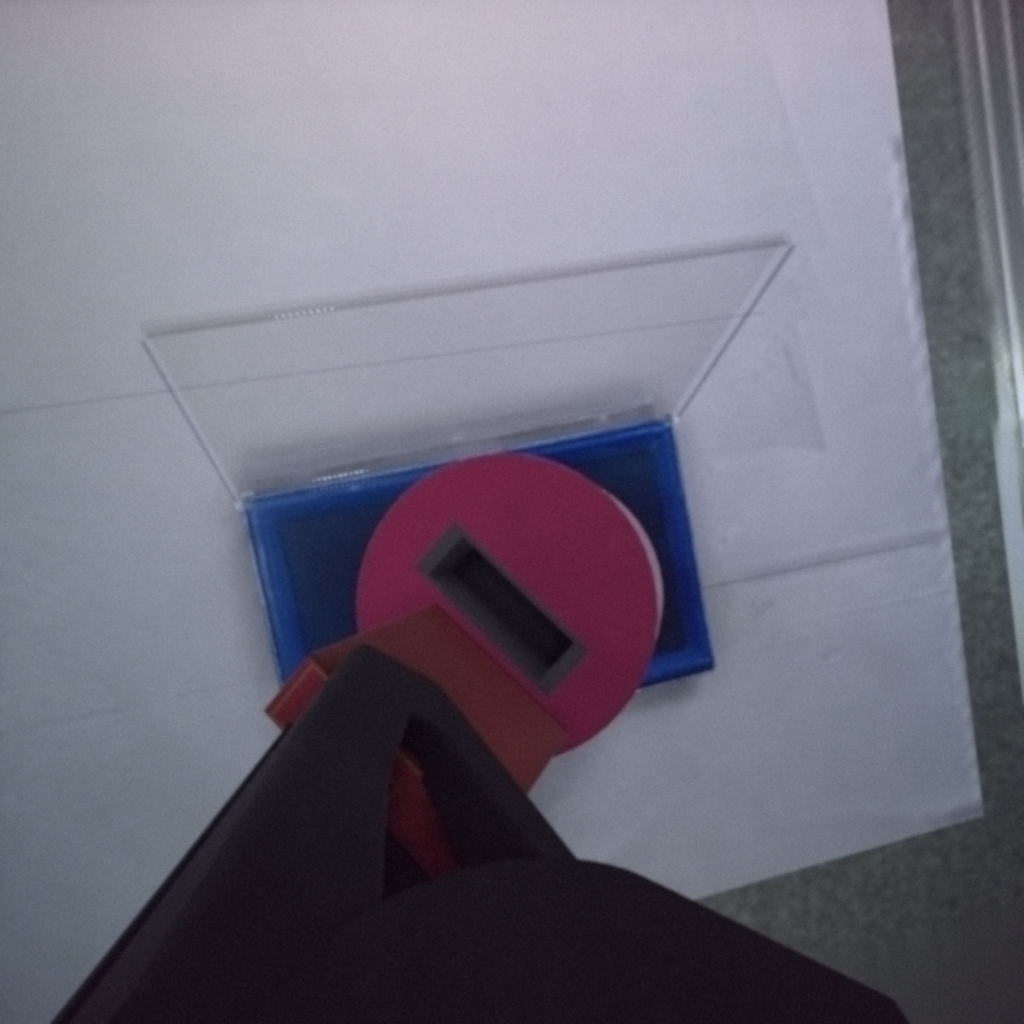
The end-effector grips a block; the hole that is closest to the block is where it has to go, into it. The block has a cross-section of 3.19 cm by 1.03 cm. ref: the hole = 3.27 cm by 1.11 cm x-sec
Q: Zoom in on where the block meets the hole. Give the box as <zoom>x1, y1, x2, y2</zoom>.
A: <zoom>240, 420, 720, 900</zoom>
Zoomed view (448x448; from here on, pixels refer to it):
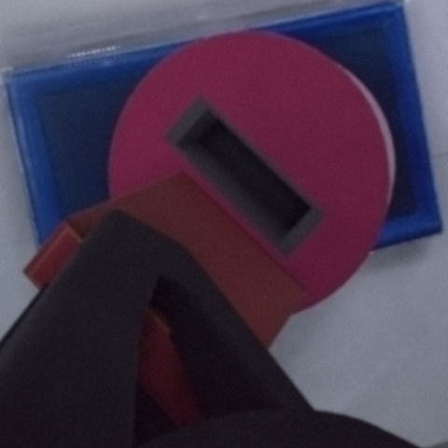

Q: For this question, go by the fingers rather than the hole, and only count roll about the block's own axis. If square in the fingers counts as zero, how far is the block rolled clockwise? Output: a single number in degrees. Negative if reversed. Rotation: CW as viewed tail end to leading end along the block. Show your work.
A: Across its leading end, its midline runs from [168, 189] to [290, 309]
Square in the fingers, that would run from [168, 188] to [289, 310]
So it's rolled about 1° anticlockwise
Answer: -1

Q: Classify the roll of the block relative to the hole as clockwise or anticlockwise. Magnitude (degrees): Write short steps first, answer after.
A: Across its leading end, its midline runs from [168, 189] to [290, 309]
Matched to the hole, that would run from [168, 188] to [289, 309]
So it's rolled about 0°
Answer: 0°

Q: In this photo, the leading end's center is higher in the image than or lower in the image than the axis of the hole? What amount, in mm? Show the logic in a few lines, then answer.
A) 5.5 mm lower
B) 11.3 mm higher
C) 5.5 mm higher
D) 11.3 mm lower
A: Leading end at [227, 247], hole at [242, 174]
Gap along the axis ≈ 27.8 mm
Pushed straight in, it lands at [258, 225]
Its miss has a component of 50.5 px toward the bottom of the picture
Scale that way ≈ 4.46 px/mm
Offset = 50.5 / 4.46 = 11.3 mm
Answer: D

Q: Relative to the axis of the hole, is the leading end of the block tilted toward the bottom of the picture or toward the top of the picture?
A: Up

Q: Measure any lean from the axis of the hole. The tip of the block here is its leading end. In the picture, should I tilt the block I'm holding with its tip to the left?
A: Yes
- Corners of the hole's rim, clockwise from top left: [207, 108], [311, 207], [278, 243], [176, 143]
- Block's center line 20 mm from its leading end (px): [188, 279]
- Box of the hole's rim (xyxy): [176, 108, 311, 243]
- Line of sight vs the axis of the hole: 14°
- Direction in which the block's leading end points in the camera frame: [0.28, -0.04, 0.96]
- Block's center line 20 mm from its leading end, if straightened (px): [196, 270]
